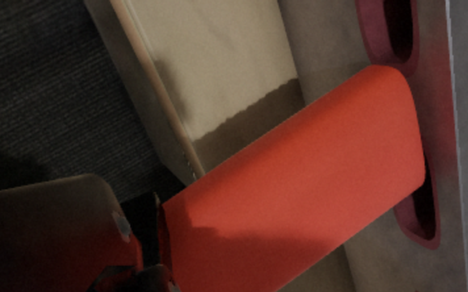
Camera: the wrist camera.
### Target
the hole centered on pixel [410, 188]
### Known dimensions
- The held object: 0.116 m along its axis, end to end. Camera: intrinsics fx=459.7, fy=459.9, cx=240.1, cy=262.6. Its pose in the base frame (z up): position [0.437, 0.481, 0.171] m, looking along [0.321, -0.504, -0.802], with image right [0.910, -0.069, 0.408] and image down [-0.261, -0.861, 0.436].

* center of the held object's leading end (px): (395, 129)
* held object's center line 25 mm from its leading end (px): (331, 173)
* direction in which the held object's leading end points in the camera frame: [0.81, -0.57, 0.16]
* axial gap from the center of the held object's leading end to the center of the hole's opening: 4 mm

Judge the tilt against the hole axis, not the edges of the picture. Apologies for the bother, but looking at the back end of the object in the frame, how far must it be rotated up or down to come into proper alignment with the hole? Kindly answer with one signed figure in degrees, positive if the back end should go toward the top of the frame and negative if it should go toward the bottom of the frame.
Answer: +4.4°

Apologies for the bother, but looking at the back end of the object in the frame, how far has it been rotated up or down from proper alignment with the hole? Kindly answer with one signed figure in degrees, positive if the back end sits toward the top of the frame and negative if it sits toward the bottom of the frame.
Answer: -4.4°

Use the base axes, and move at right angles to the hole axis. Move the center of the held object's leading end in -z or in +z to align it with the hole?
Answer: -z

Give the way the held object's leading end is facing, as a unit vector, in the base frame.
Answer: [0.93, 0.35, -0.05]

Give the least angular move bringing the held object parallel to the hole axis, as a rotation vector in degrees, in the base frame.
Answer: [1, -3, -3]

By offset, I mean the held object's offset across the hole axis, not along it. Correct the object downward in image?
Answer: Yes

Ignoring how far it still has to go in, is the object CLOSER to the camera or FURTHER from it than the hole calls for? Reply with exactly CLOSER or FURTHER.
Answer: CLOSER

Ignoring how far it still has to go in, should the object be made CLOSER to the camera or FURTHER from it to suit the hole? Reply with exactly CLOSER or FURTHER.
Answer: FURTHER

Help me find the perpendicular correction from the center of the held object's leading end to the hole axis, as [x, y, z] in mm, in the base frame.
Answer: [7.4, -23.8, -2.9]
